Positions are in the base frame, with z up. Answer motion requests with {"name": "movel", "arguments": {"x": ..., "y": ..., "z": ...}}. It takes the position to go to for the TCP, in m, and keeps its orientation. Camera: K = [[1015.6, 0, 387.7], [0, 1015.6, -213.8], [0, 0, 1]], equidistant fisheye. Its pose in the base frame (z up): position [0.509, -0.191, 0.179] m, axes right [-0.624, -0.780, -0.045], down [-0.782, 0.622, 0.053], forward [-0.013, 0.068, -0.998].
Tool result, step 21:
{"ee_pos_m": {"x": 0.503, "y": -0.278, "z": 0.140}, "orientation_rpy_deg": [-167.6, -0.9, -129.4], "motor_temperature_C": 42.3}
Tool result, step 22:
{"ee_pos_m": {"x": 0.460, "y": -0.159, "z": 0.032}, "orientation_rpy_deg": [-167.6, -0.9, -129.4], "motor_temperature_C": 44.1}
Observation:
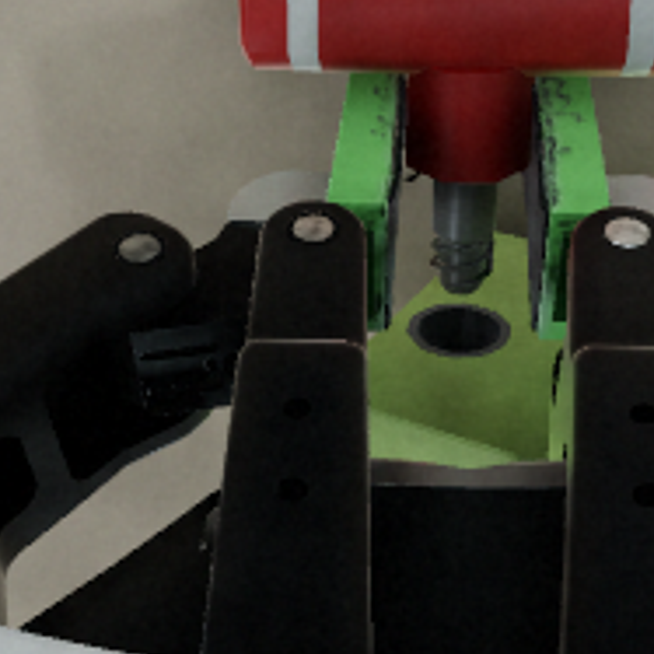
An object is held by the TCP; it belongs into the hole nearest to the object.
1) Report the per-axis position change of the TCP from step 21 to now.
{"x": -0.043, "y": 0.119, "z": -0.108}
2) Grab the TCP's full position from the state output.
{"x": 0.460, "y": -0.159, "z": 0.032}
